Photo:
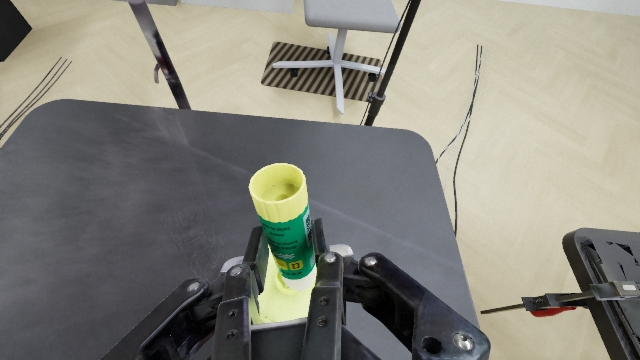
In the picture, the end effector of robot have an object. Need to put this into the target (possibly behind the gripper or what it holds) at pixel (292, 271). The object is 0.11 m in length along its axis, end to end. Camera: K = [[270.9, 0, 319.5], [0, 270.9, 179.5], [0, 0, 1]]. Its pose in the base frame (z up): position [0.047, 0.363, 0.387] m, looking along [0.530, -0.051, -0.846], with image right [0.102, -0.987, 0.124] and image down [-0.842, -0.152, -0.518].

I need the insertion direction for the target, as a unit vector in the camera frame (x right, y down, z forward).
[-0.12, 0.52, 0.85]
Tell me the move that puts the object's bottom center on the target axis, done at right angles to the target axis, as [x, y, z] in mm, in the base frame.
[7.1, 6.2, 0.0]
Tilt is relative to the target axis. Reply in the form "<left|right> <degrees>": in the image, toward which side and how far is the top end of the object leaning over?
left 10
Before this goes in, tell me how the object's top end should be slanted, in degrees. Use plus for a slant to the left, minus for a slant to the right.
-10°
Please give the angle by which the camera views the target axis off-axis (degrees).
13
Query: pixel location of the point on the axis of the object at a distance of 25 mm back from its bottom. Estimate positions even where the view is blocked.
(295, 260)
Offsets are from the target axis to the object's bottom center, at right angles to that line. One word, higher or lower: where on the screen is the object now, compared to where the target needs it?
lower
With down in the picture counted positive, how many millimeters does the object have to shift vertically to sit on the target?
-7.7 mm
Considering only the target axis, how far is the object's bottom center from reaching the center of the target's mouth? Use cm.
Unclear when looking along the axis: roughly 0.70 to 3.30 cm. A look from the side would help.
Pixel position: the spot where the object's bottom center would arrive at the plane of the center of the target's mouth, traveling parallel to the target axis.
(298, 280)
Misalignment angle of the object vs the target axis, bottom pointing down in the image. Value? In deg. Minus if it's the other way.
13
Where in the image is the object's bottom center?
(299, 275)
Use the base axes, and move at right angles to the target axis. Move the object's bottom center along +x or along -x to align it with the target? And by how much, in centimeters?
0.71 cm +x
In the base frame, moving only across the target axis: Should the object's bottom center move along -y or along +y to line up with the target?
+y
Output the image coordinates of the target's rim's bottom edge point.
(291, 288)
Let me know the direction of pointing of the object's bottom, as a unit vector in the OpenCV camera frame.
[0.05, 0.71, 0.71]
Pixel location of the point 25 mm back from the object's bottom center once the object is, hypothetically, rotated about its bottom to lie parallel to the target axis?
(301, 268)
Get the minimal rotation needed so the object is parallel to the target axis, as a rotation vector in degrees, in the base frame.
[11, -12, 0]
